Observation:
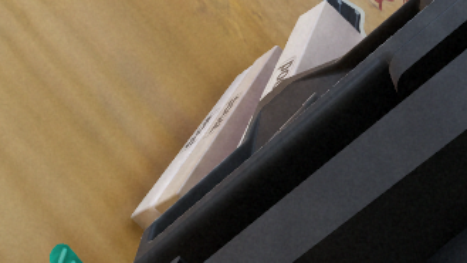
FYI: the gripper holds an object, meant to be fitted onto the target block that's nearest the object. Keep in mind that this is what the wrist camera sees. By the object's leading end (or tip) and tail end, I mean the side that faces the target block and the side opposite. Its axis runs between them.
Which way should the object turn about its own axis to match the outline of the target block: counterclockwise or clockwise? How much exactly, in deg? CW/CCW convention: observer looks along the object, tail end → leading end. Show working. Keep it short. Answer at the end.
Across its leading end, its midline runs from (263, 90) to (317, 138)
Matched to the target block, that would run from (265, 87) to (315, 141)
So it's rolled about 7° counterclockwise
So: clockwise, 7 degrees

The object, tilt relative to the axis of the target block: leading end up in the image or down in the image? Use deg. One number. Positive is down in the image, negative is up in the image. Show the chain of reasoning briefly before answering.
Leading end at (290, 114)
10 mm back along its center line: (311, 104)
If it were straight, that would be at (310, 102)
The difference has a component of 2.0 px down in the image
At about 3.29 px/mm, that's 2.0 / 3.29 = 0.6 mm
Its tail end leans asin(0.6 / 10) = 3° that way, so its leading end points up in the image
So: -3

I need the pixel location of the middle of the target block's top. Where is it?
(260, 131)

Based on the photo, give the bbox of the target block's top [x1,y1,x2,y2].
[174, 42, 321, 251]

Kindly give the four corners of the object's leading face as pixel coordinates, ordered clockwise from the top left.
(298, 16), (344, 59), (280, 244), (214, 192)

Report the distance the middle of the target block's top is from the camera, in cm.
19.2 cm

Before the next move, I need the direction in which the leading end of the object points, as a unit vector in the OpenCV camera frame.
[-0.64, 0.44, 0.63]

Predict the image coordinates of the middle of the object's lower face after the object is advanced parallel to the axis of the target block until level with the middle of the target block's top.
(260, 132)
